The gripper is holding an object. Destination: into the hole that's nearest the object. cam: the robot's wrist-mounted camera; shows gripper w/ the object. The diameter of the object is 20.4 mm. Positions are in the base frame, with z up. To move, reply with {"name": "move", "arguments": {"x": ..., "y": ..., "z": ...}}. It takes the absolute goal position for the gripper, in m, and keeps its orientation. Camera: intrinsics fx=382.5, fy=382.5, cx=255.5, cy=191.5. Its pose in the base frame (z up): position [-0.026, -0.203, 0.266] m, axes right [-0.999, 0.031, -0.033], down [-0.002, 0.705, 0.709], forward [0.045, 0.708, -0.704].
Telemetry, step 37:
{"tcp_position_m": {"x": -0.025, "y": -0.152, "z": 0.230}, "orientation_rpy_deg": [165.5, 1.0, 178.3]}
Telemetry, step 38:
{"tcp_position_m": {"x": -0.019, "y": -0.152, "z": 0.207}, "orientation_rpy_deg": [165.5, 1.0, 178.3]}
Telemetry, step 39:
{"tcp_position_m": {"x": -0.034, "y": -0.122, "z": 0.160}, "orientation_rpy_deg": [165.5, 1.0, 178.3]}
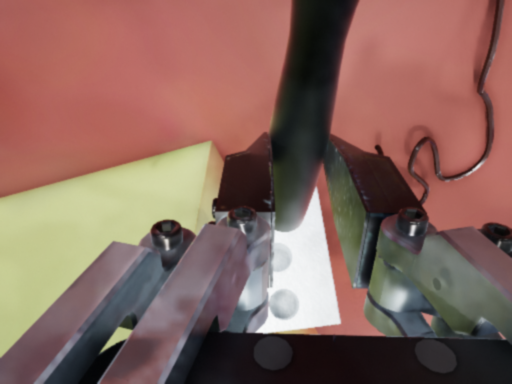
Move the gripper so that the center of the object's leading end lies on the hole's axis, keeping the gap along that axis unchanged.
{"name": "move", "arguments": {"x": -0.032, "y": -0.118, "z": 0.167}}
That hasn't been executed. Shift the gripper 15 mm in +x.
{"name": "move", "arguments": {"x": -0.019, "y": -0.122, "z": 0.160}}
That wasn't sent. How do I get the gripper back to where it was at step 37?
{"name": "move", "arguments": {"x": -0.025, "y": -0.152, "z": 0.230}}
